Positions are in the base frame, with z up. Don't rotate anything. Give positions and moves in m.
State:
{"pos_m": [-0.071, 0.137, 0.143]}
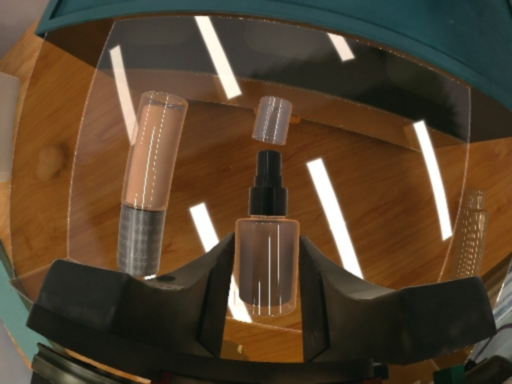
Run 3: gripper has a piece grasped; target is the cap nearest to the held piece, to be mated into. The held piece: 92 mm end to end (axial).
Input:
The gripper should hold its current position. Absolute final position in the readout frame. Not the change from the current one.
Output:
[-0.071, 0.137, 0.143]
